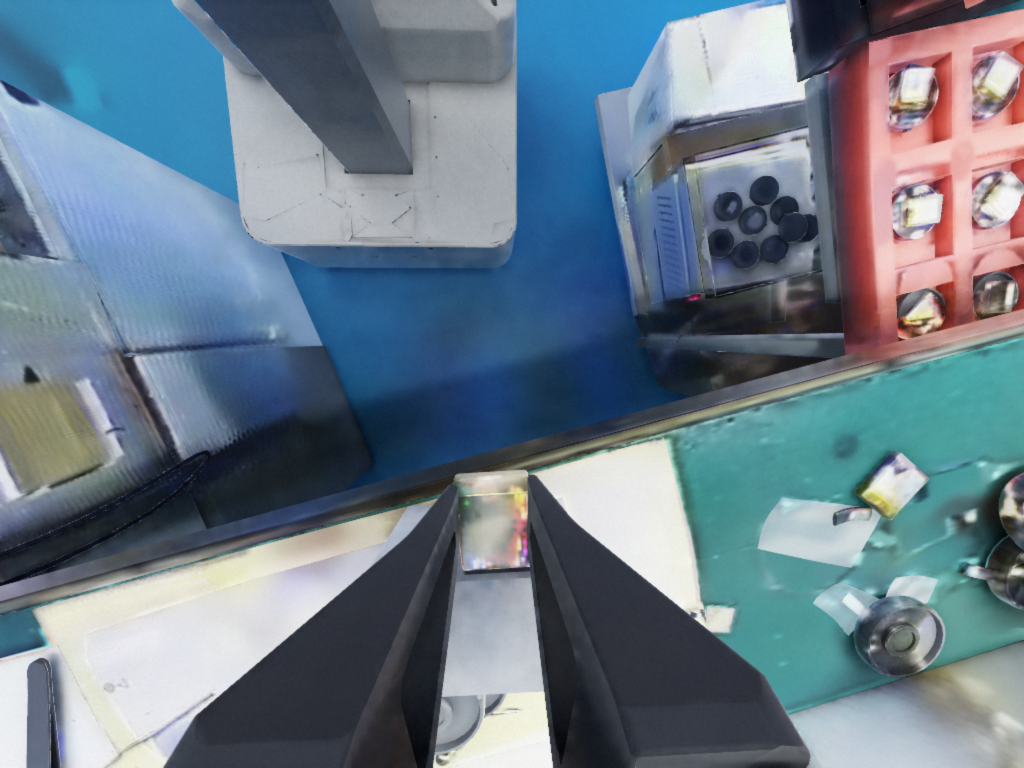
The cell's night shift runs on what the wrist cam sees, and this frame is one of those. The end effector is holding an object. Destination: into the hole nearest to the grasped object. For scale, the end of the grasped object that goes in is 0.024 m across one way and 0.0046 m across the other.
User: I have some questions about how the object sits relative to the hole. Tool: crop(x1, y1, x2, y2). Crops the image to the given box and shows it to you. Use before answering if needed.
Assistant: crop(400, 420, 570, 590)
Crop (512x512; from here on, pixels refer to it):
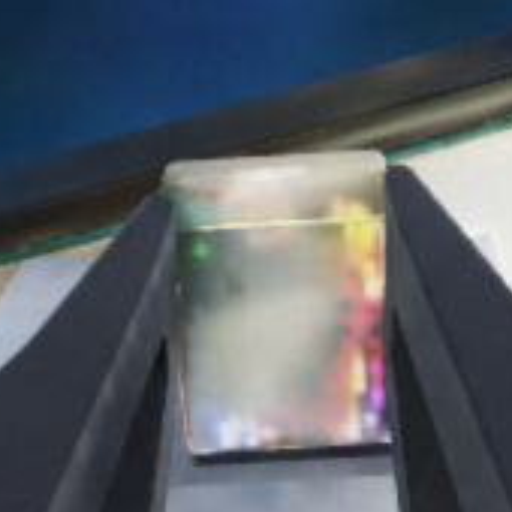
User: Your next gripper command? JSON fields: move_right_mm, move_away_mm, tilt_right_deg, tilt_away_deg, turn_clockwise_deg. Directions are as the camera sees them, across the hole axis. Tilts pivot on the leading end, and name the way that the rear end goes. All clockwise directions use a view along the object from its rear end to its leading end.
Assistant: {"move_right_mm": 0.1, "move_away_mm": 1.8, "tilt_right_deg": 0, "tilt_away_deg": 1, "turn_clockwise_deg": 1}
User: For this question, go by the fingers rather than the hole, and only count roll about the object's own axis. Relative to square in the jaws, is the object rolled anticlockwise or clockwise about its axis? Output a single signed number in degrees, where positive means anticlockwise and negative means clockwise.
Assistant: -2
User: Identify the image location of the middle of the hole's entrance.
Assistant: (295, 442)
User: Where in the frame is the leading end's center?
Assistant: (293, 437)
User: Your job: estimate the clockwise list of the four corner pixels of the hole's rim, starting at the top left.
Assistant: (190, 430), (402, 419), (406, 454), (182, 466)
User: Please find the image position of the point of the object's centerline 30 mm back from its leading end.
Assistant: (275, 190)
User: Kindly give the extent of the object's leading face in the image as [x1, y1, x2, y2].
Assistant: [186, 417, 400, 458]
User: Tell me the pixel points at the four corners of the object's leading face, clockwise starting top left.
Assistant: (191, 430), (397, 417), (400, 445), (186, 458)
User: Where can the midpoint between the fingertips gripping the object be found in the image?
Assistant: (280, 220)
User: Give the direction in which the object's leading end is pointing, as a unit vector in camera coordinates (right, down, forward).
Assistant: [0.06, 0.99, 0.16]
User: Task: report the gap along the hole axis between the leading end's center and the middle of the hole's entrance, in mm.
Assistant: 1.9 mm
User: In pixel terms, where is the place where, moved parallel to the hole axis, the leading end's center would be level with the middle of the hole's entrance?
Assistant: (295, 453)
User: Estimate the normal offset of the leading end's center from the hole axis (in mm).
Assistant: 1.8 mm
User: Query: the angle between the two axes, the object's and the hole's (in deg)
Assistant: 1°
